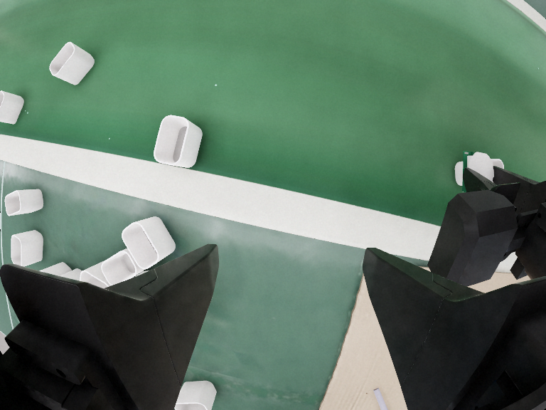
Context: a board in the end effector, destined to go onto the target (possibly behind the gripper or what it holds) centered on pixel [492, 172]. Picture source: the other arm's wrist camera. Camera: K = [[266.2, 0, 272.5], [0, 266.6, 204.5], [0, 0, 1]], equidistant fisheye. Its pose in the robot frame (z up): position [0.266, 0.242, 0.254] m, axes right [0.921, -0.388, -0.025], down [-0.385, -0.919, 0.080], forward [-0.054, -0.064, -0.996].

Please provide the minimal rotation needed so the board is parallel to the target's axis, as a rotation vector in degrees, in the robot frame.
[-1, 0, 0]
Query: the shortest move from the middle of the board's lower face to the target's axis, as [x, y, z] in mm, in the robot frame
[26.9, -9.2, 0.0]
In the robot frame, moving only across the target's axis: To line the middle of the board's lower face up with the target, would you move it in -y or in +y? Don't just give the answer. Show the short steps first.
Move down in the image ≈ 0.2 mm, along [-0.32, -0.95, 0.00]
Move away from the camera ≈ 28.5 mm, along [0.95, -0.32, 0.00]
y: 0.2 × -0.95 + 28.5 × -0.32 = -9.3 mm
Answer: -y
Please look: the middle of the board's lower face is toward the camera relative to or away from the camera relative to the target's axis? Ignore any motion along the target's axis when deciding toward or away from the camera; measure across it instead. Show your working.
Leading end at x=475, y=172, target at x=492, y=172
Gap along the axis ≈ 3.6 mm
Pushed straight on, it lands at x=473, y=172
Its miss has a component of 18.6 px toward the camera
Scale that way ≈ 0.65 px/mm
Offset = 18.6 / 0.65 = 28.6 mm
Answer: Toward
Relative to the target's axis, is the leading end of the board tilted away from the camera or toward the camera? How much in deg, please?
Toward, 1°
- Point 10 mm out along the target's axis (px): x=498, y=172
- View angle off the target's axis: 46°
